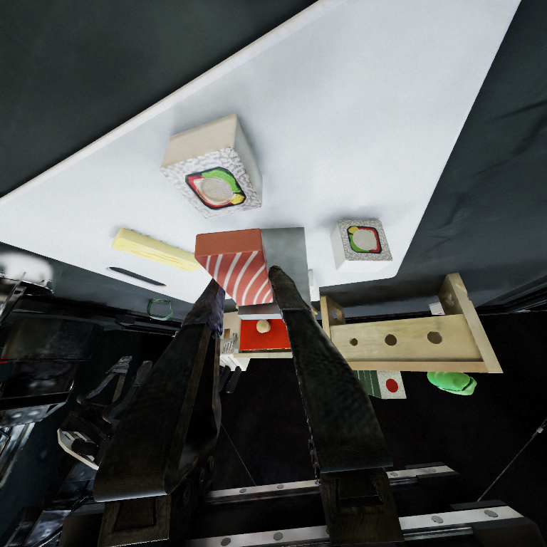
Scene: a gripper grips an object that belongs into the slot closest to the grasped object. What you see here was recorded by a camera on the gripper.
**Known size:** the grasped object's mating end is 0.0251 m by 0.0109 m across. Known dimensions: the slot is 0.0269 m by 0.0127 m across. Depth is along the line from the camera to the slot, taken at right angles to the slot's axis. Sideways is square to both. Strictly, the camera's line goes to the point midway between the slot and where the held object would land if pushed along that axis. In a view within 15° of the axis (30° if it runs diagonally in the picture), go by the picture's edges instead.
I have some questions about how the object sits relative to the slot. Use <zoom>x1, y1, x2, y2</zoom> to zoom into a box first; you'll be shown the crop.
<zoom>210, 210, 320, 320</zoom>
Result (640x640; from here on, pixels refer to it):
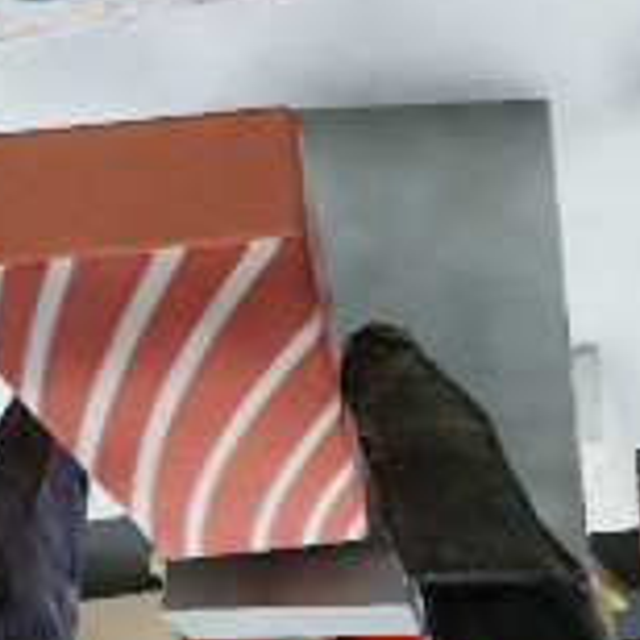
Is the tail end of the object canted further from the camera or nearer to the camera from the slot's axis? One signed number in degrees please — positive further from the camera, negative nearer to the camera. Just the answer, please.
-1
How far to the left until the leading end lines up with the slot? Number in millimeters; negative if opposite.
-8.9
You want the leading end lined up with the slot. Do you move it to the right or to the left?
right
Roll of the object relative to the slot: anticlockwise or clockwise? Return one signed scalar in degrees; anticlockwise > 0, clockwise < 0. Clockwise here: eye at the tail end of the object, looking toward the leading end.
5
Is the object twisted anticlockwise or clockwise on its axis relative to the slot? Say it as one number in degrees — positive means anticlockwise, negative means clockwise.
5
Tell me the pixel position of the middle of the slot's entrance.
(341, 505)
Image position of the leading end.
(265, 508)
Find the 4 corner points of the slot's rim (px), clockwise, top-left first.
(237, 460), (445, 454), (449, 551), (233, 557)
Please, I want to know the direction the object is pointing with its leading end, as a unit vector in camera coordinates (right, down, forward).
[0.05, 0.39, 0.92]
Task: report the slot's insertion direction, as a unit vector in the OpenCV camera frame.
[0.06, 0.39, 0.92]
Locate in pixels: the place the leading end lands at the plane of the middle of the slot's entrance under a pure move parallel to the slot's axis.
(267, 513)
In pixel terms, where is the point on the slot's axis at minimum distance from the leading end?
(339, 500)
